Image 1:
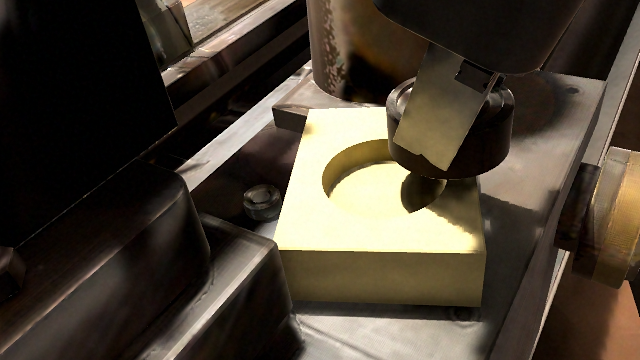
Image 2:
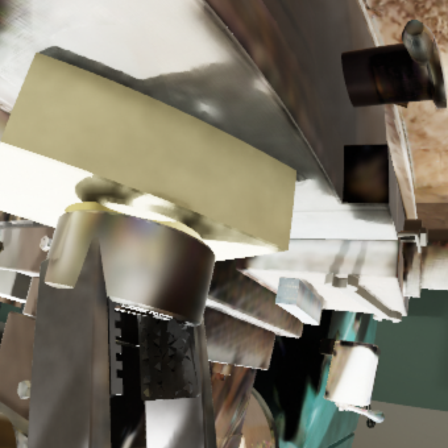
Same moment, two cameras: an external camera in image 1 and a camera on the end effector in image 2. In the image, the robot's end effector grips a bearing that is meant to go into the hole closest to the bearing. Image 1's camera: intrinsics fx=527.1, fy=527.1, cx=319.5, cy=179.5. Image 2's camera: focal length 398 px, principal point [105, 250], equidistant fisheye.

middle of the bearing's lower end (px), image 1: [447, 144]
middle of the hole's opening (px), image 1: [383, 174]
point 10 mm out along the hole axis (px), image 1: [382, 156]
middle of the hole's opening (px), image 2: [132, 228]
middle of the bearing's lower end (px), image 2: [136, 238]
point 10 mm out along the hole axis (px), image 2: [126, 253]
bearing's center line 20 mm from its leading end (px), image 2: [121, 301]
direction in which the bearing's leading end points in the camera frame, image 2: [0.25, -0.95, 0.18]
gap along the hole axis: 10.1 mm
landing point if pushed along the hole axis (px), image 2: [144, 208]
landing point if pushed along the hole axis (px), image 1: [446, 162]
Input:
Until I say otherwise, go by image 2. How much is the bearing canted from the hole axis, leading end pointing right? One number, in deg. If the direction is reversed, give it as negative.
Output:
1
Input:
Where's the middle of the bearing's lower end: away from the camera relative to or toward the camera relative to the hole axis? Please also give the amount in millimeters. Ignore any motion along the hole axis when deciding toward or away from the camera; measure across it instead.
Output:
toward, 28.3 mm
